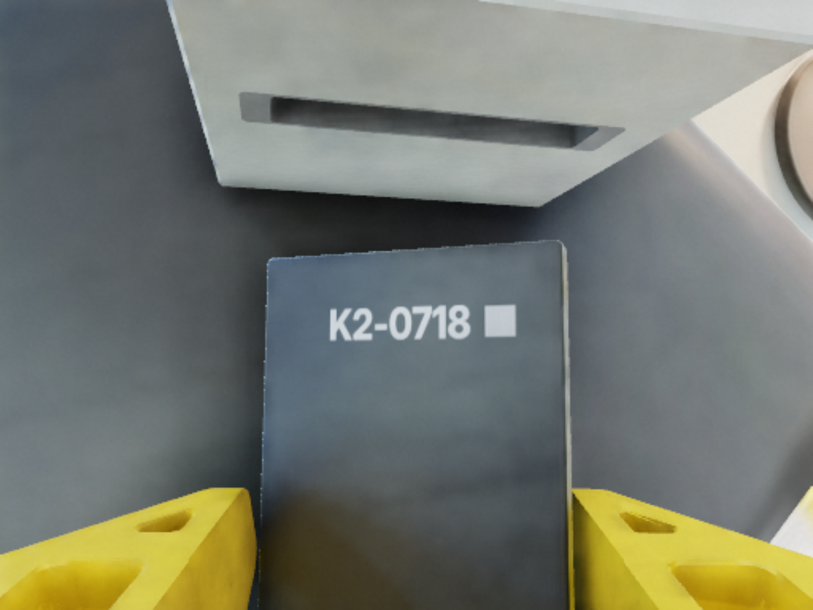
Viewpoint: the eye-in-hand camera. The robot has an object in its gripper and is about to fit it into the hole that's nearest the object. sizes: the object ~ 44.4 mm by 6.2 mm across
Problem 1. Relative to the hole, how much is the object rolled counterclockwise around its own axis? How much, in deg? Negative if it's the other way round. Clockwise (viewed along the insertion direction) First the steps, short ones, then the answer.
Across its leading end, its midline runs from (276, 261) to (564, 243)
Matched to the hole, that would run from (252, 246) to (551, 259)
So it's rolled about 32° counterclockwise
=> 32
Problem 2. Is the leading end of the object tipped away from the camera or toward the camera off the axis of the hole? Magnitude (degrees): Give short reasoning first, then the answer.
Leading end at (408, 252)
30 mm back along its center line: (407, 463)
If it were straight, that would be at (405, 462)
The difference has a component of 0.5 px toward the camera
At about 1.08 px/mm, that's 0.5 / 1.08 = 0.5 mm
Its rear end leans asin(0.5 / 30) = 1° that way, so its leading end points away from the camera
=> away, 1°
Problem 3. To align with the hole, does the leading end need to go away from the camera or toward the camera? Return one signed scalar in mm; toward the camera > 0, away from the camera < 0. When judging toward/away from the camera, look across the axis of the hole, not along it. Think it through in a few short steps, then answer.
Leading end at (408, 252), hole at (436, 124)
Gap along the axis ≈ 18.7 mm
Pushed straight in, it lands at (410, 128)
Its miss has a component of 3.5 px away from the camera
Scale that way ≈ 2.47 px/mm
Offset = 3.5 / 2.47 = 1.4 mm
=> 1.4
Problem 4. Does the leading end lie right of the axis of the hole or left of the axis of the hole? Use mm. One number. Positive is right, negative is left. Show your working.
Leading end at (408, 252), hole at (436, 124)
Gap along the axis ≈ 18.7 mm
Pushed straight in, it lands at (410, 128)
Its miss has a component of 25.4 px left
Scale that way ≈ 6.81 px/mm
Offset = 25.4 / 6.81 = 3.7 mm
=> -3.7
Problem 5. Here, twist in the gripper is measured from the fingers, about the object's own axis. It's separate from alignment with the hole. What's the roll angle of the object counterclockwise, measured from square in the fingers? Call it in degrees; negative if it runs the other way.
21
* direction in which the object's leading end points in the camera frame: [0.01, -0.99, 0.11]
